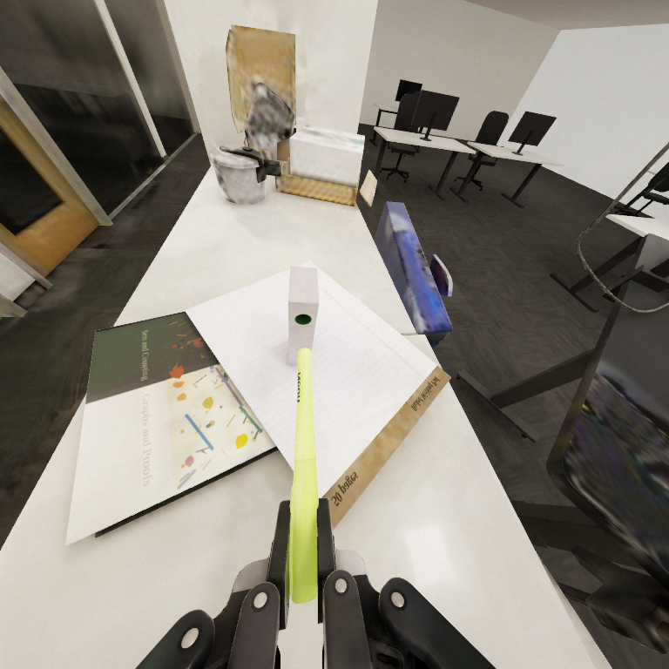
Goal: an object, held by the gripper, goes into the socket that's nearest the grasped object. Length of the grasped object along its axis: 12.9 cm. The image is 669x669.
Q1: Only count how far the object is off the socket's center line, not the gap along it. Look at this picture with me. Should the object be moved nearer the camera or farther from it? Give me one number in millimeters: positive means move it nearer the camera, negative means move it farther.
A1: +4 mm
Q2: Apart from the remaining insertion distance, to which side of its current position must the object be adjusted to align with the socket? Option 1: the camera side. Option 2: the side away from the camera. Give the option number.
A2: 1
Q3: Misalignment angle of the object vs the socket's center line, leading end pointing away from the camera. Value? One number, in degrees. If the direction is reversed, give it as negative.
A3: 0.4
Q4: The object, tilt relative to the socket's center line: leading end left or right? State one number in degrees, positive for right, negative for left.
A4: 0.3
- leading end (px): [304, 350]
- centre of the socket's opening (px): [303, 319]
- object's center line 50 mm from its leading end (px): [304, 414]
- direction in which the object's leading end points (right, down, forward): [-0.08, -0.80, 0.59]
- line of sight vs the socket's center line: 49.7°
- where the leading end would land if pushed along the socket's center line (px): [304, 322]
